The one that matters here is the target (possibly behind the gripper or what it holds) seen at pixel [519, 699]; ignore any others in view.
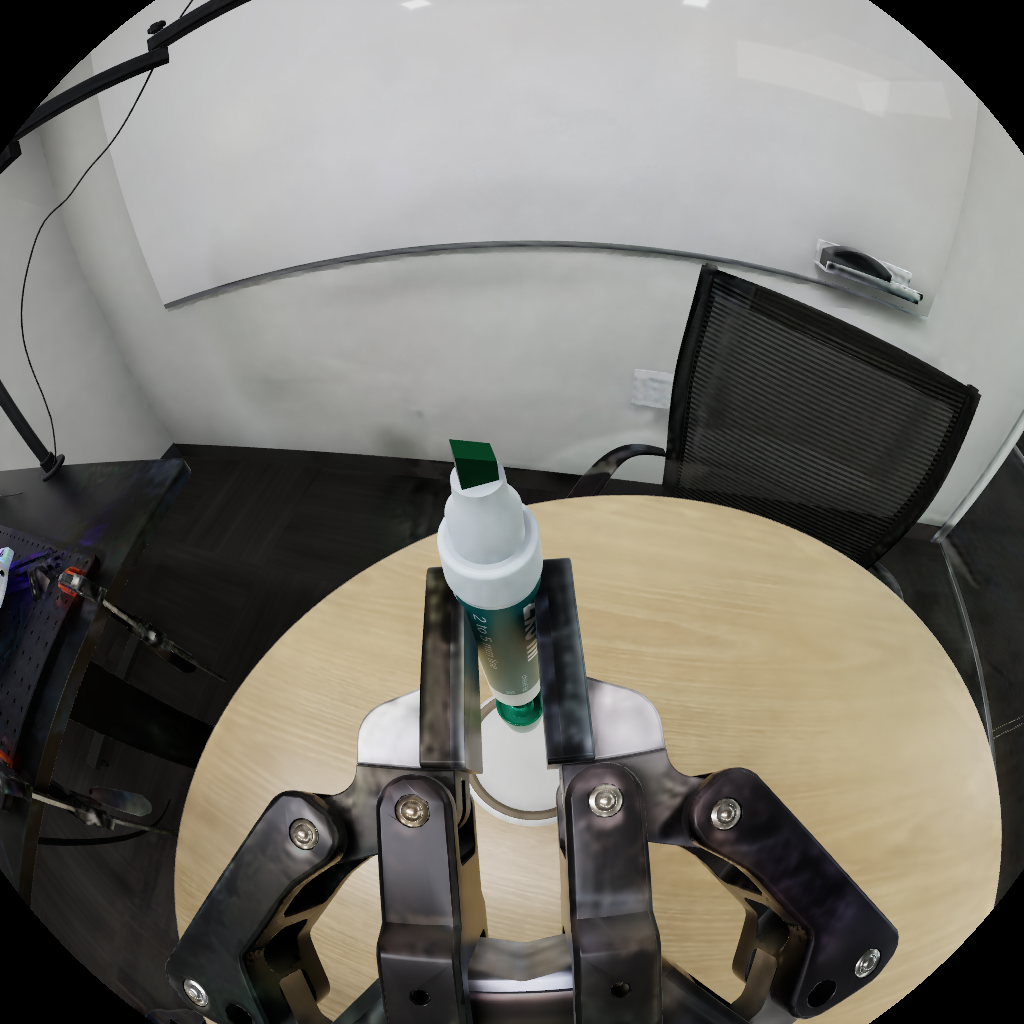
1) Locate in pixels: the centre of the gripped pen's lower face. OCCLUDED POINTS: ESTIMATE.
[515, 681]

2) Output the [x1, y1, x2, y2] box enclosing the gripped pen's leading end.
[489, 656, 541, 706]

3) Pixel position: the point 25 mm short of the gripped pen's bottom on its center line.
[511, 660]

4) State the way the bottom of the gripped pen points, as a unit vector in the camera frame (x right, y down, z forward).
[0.05, 0.59, 0.80]

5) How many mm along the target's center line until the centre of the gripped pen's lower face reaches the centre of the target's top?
13.2 mm

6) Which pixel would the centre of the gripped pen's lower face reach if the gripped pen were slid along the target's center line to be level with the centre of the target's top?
[517, 691]

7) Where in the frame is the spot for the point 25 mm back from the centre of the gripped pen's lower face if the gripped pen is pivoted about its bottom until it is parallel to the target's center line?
[510, 655]

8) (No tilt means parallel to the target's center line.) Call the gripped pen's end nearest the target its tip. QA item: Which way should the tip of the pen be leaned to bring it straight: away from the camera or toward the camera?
The tip should be leaned 4° toward the camera.

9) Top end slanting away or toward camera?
toward

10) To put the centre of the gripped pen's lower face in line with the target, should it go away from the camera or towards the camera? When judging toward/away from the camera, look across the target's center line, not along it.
Towards

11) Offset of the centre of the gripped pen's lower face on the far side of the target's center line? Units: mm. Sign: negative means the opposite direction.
3.2
